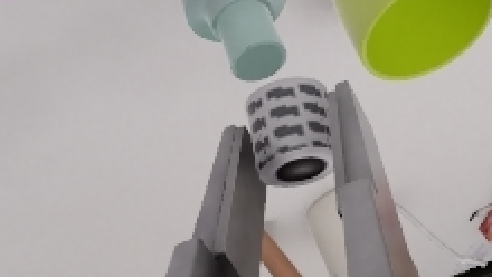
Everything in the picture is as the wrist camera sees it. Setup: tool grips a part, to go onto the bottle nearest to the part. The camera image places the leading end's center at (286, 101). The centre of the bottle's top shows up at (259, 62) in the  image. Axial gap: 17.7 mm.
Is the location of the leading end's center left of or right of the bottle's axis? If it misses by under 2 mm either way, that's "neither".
right
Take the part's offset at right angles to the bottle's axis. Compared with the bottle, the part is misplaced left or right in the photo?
Right
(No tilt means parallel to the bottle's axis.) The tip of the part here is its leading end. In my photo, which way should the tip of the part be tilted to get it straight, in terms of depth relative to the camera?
Away from the camera
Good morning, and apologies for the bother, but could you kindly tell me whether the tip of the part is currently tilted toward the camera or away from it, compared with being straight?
Toward
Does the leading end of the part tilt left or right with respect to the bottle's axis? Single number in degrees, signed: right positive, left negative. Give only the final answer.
8.5
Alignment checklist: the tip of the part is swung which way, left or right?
right
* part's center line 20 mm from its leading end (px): (299, 159)
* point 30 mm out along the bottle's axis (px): (287, 134)
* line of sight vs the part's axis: 59.5 degrees
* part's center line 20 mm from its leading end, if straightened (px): (307, 154)
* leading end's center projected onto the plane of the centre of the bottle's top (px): (270, 61)
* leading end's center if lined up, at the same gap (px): (274, 102)
